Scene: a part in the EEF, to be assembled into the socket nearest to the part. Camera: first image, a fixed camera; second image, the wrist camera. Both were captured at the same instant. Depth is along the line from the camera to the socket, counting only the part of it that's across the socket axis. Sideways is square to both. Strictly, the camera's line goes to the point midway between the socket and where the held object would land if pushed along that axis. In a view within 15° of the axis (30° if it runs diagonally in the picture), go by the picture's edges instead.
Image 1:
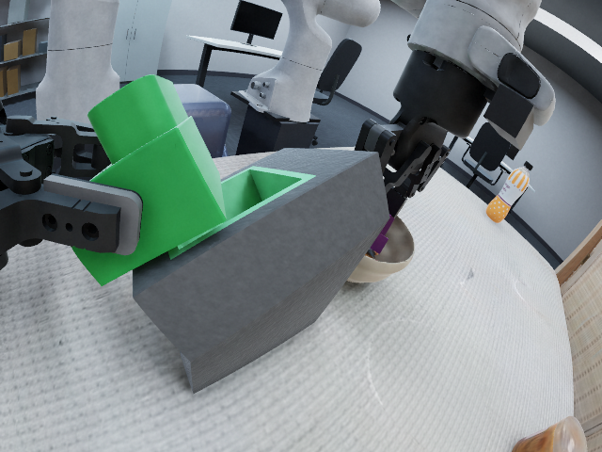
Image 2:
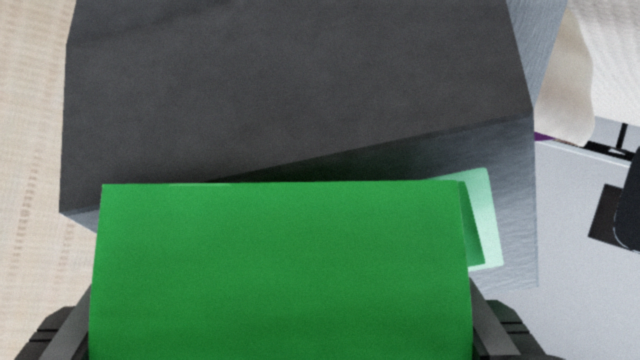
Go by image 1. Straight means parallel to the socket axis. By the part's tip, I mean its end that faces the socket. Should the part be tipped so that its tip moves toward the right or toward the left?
Its tip should move toward the left.

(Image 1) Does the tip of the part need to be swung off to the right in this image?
No.

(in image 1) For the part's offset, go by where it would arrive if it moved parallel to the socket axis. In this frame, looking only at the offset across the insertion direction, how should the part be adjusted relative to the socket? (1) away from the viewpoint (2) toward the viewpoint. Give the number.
1

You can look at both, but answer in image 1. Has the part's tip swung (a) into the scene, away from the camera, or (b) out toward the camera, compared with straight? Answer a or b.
a

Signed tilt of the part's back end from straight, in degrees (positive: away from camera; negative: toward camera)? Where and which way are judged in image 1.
-4°

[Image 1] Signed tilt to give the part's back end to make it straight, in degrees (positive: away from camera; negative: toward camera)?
+4°

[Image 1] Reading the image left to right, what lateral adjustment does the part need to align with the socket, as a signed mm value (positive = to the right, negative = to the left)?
+31.1 mm

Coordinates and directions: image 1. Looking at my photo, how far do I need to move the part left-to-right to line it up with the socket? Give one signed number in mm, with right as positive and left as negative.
+31.1 mm
